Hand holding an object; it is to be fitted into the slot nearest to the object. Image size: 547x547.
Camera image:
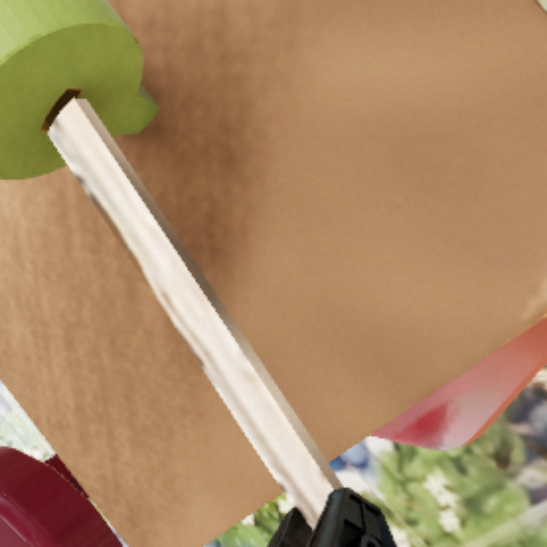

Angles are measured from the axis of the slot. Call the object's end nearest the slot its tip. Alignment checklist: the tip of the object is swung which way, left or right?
right
